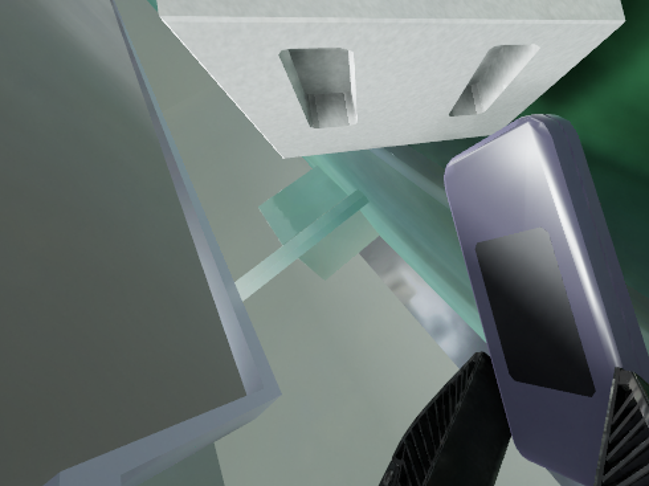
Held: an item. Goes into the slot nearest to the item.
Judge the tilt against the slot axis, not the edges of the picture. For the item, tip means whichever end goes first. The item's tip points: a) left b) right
a

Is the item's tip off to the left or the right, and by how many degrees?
The left, 4°

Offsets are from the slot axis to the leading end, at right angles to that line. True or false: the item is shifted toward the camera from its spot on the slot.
True

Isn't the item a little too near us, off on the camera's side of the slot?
Yes
